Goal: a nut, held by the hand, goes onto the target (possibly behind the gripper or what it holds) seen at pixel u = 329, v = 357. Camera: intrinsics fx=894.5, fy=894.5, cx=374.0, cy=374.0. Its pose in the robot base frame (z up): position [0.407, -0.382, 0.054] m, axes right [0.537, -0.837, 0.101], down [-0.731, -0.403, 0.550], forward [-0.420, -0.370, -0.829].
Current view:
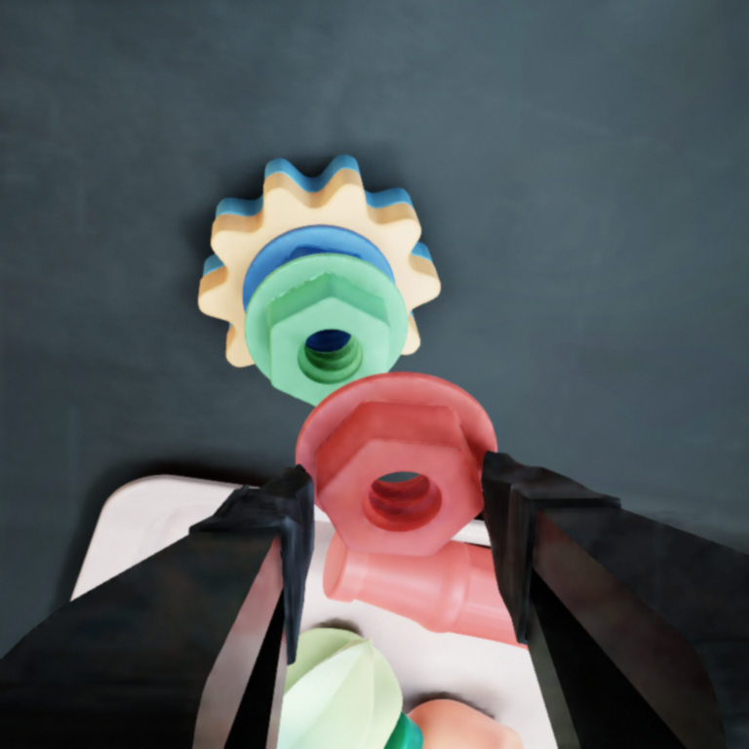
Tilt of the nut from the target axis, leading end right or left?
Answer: Right

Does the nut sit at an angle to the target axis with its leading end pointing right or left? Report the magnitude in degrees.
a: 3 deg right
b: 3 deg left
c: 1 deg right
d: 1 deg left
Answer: a

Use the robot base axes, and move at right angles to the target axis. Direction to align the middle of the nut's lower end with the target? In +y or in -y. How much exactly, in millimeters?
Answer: +y, 8.3 mm

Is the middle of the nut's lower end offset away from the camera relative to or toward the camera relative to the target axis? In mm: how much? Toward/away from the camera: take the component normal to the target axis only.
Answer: Away, 1.6 mm

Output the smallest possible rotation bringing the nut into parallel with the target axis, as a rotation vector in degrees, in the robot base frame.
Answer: [2, 2, 0]

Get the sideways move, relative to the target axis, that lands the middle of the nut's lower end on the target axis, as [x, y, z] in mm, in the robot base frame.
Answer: [-4.8, 8.3, 0.0]

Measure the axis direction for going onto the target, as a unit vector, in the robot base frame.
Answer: [0.00, 0.00, -1.00]

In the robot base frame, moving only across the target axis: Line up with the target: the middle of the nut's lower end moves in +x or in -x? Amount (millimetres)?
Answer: -x, 4.8 mm
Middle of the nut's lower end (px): [395, 452]
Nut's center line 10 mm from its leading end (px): [400, 491]
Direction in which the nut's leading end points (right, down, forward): [-0.05, -0.56, 0.83]
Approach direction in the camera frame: [-0.10, -0.55, 0.83]
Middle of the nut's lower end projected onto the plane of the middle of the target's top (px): [377, 356]
